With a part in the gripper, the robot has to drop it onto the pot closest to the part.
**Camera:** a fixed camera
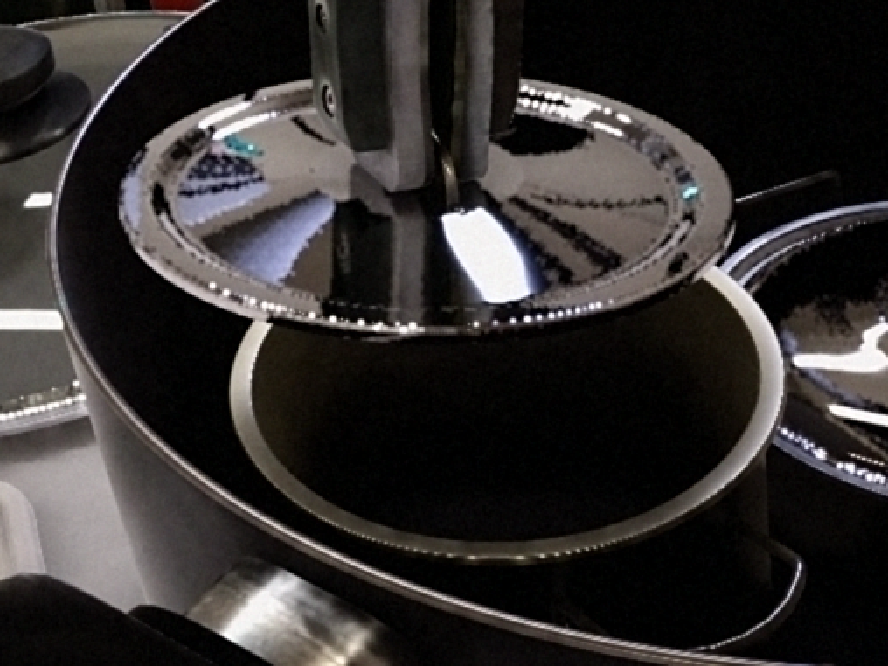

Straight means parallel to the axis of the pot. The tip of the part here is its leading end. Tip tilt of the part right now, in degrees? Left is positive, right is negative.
+7°

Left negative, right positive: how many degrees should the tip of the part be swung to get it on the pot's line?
7°

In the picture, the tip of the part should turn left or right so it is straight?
right

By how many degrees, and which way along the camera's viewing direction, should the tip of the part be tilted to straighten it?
6° away from the camera

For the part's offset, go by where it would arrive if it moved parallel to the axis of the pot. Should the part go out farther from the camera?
Yes

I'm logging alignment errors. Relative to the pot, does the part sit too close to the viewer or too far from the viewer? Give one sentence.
It sits too close to the viewer.

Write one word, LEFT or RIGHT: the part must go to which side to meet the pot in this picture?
RIGHT
